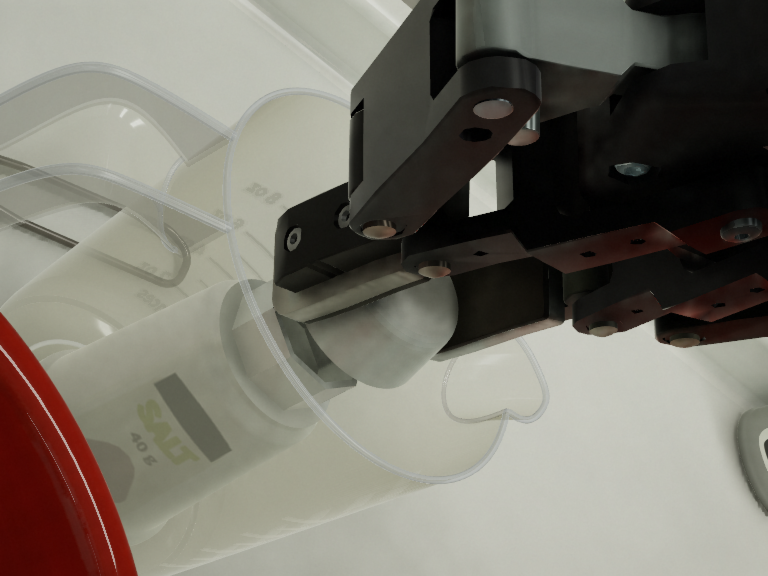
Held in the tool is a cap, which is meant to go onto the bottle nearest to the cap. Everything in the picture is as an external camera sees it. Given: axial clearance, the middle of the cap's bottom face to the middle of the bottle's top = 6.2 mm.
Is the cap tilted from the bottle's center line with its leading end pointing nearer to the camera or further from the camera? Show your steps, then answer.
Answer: If it were straight, the cap would be seen about 57° from end-on
It's seen about 55° from end-on
Its tail end leans 57 - 55 = 2° nearer to the camera, so its leading end points further from the camera
Final answer: Further
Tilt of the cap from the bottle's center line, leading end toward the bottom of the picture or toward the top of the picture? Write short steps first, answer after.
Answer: Leading end at (358, 316)
10 mm back along its center line: (391, 291)
If it were straight, that would be at (396, 296)
The difference has a component of 6.9 px toward the top of the picture
At about 5.15 px/mm, that's 6.9 / 5.15 = 1.3 mm
Its tail end leans asin(1.3 / 10) = 7° that way, so its leading end points toward the bottom of the picture
Final answer: Down
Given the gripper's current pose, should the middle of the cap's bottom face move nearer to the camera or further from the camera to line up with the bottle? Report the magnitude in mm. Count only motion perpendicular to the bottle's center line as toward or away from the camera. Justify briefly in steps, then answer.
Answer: Leading end at (358, 316), bottle at (320, 329)
Gap along the axis ≈ 6.2 mm
Pushed straight on, it lands at (335, 328)
Its miss has a component of 13.4 px further from the camera
Scale that way ≈ 2.81 px/mm
Offset = 13.4 / 2.81 = 4.8 mm
Final answer: Nearer, 4.8 mm
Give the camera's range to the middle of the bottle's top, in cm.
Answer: 35.8 cm
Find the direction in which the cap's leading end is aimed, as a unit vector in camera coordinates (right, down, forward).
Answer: [-0.66, 0.50, 0.56]
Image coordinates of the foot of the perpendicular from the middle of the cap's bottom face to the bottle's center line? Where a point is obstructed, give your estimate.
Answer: (343, 317)
